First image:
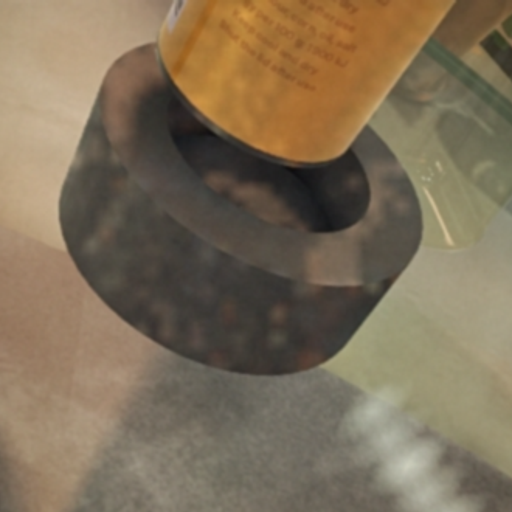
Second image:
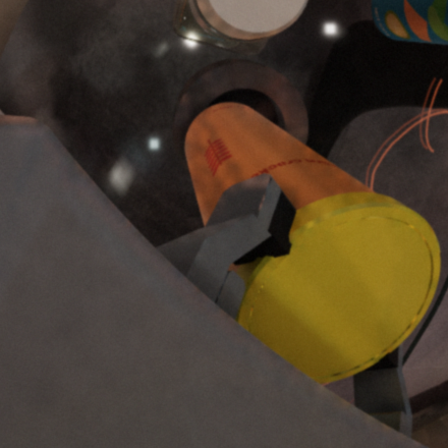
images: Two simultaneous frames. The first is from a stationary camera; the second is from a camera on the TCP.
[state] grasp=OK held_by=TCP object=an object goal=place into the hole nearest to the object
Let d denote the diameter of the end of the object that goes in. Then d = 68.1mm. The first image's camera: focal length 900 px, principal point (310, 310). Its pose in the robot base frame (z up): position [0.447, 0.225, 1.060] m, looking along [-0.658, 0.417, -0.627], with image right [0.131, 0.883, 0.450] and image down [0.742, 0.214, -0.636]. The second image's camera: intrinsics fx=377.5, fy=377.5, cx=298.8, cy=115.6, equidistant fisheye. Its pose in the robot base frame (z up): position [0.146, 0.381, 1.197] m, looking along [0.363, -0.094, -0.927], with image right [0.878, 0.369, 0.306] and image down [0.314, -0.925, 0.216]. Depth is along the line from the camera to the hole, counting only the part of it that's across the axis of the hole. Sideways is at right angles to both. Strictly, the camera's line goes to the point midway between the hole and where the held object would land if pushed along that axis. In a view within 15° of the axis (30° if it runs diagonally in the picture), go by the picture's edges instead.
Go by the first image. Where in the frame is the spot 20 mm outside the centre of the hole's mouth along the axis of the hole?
(300, 102)
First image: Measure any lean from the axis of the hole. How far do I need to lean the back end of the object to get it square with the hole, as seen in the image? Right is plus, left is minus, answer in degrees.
-3°
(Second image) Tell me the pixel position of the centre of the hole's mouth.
(242, 132)
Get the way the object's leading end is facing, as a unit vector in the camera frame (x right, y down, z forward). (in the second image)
[-0.35, -0.18, 0.92]
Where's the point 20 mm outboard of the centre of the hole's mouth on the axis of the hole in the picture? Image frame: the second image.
(247, 139)
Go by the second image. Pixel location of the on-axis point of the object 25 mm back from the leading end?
(234, 154)
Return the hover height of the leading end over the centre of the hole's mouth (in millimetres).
13
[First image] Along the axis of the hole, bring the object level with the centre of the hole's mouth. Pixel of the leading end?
(239, 121)
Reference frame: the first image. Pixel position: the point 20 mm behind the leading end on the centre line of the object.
(286, 39)
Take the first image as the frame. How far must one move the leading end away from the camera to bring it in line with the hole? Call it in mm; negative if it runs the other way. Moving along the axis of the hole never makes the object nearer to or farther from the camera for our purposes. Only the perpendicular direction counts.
-6
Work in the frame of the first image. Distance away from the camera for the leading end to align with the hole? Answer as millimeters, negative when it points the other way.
-6
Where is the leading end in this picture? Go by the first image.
(256, 89)
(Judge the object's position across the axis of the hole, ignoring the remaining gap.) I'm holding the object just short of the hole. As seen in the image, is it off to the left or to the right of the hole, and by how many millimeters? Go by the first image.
To the left, 14 mm
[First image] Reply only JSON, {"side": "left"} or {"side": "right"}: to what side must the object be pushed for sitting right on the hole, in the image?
{"side": "right"}
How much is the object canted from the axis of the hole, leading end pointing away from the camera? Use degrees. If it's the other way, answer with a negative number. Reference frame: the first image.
1
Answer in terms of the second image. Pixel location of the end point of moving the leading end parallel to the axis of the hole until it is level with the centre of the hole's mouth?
(226, 140)
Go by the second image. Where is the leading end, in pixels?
(228, 145)
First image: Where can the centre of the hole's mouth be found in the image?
(272, 151)
